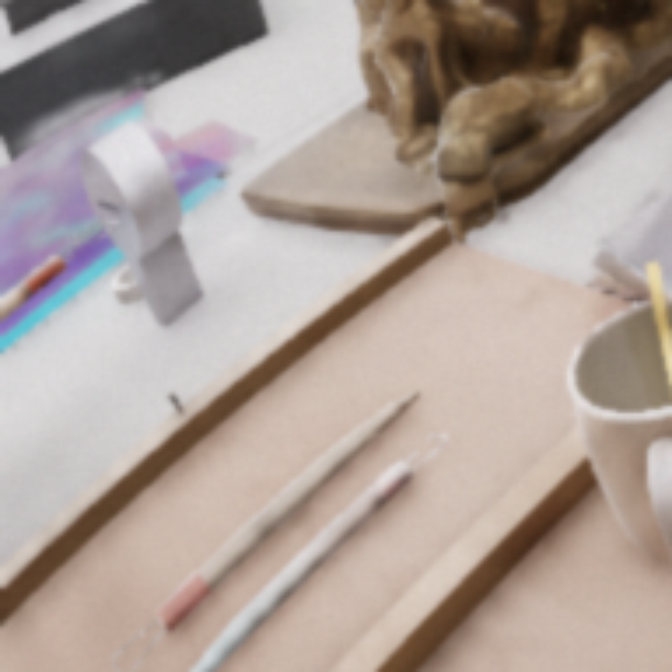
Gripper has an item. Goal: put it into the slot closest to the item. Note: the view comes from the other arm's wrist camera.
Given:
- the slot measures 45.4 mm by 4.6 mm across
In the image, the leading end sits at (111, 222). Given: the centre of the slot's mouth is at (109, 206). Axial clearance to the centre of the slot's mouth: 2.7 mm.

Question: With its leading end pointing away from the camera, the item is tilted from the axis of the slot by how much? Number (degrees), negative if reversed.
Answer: -0.2
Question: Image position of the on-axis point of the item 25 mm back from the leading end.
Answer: (85, 242)
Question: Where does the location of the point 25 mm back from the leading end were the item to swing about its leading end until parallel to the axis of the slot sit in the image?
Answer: (85, 242)
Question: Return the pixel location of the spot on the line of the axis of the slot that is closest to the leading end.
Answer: (106, 208)
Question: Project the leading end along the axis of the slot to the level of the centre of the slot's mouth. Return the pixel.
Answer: (114, 219)
